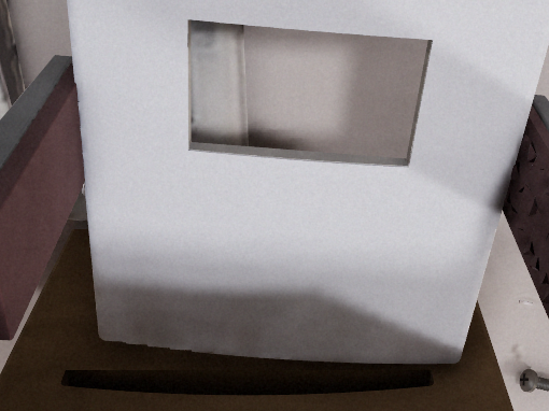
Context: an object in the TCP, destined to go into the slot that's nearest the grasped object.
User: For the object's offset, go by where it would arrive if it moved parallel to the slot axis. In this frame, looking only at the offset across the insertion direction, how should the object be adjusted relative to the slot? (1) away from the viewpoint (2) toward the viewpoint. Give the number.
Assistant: 2
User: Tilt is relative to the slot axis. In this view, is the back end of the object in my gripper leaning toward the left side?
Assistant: No
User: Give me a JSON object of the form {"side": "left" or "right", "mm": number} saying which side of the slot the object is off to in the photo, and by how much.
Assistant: {"side": "right", "mm": 7.8}
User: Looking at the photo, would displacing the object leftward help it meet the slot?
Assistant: Yes
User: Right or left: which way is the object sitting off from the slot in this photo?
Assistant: right
